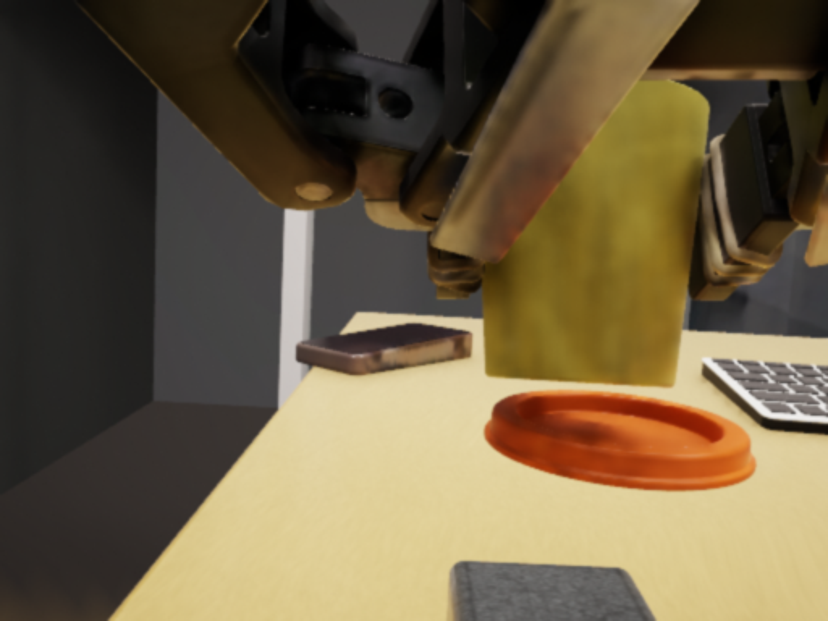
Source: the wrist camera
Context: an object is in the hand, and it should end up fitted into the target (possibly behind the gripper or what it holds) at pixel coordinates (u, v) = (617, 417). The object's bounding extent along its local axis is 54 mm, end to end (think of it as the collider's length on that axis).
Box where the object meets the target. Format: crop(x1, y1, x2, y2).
crop(360, 80, 810, 530)
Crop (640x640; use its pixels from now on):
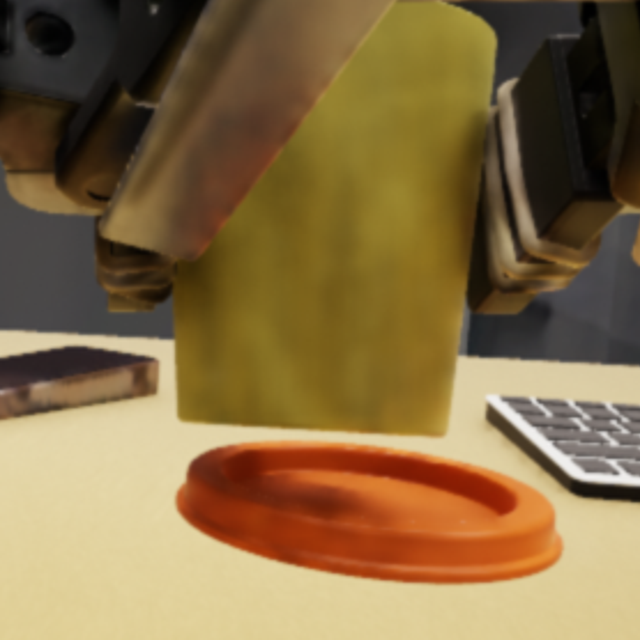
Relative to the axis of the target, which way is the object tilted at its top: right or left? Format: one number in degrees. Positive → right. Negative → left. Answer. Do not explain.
-2
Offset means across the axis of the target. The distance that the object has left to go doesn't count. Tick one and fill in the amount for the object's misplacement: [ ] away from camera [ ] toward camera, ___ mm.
Toward camera, 3.5 mm
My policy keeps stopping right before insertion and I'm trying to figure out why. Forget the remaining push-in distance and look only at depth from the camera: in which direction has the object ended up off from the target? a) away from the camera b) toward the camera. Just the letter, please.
b
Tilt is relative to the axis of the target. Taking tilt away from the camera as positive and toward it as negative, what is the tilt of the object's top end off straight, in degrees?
+11°
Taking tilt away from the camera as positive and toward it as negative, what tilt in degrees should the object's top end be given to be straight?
-11°
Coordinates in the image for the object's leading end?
(309, 430)
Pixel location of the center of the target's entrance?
(366, 480)
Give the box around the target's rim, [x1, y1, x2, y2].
[226, 447, 516, 521]
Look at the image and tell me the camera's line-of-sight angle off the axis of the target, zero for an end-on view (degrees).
77°
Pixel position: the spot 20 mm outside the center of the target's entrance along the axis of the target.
(378, 338)
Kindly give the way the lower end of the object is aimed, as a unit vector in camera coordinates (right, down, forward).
[-0.06, 1.00, -0.08]
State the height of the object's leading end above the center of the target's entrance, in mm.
7.0 mm
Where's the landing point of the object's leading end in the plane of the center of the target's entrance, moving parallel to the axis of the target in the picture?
(305, 479)
